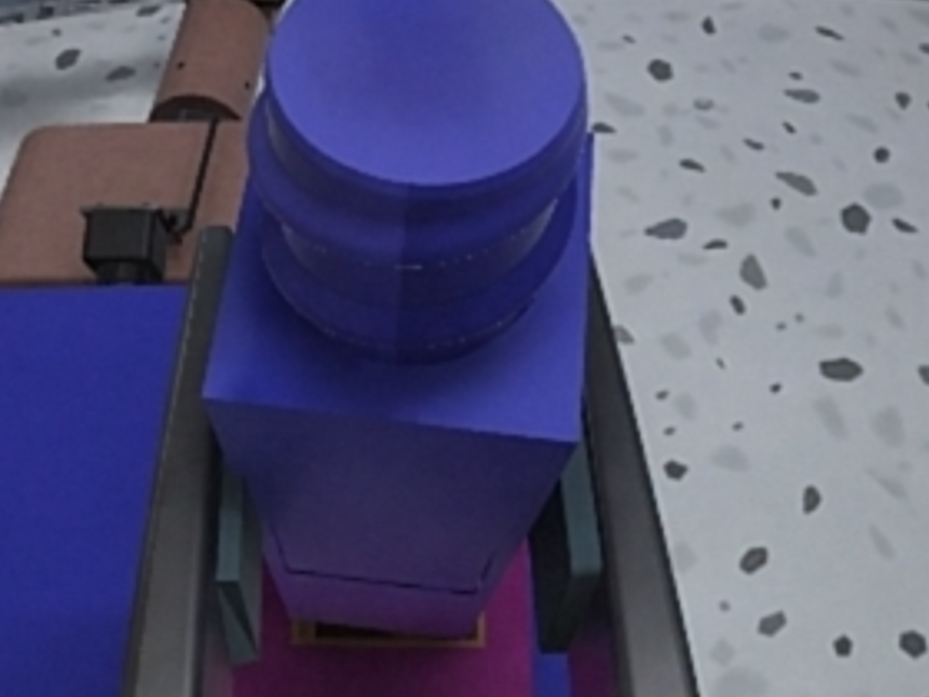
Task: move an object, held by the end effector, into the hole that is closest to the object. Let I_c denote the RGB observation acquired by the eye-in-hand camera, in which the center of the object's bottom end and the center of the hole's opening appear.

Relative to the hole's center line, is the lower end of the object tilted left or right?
Left

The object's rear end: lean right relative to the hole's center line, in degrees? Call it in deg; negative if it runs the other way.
2

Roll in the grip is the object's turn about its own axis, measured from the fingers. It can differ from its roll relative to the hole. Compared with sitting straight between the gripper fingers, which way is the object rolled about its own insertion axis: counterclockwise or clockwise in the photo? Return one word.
clockwise

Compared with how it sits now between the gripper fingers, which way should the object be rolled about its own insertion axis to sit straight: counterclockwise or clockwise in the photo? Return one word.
counterclockwise

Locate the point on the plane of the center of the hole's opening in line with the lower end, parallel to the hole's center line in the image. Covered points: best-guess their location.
(389, 560)

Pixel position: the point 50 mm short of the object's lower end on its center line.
(396, 448)

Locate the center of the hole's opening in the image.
(389, 559)

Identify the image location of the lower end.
(388, 543)

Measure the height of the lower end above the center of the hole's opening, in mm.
6 mm

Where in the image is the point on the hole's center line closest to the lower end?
(388, 542)

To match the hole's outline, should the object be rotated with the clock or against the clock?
against

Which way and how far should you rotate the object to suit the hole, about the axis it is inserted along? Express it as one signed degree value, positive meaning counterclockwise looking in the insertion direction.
+6°

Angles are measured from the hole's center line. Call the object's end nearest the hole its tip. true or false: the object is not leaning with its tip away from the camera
false

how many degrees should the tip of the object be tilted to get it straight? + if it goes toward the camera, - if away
+14°

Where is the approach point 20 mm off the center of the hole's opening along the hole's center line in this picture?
(386, 502)

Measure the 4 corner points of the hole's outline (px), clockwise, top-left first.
(308, 484), (474, 485), (477, 639), (298, 637)

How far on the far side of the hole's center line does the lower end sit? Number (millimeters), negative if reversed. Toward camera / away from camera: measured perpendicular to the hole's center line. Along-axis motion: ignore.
0

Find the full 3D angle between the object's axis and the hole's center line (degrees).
14°
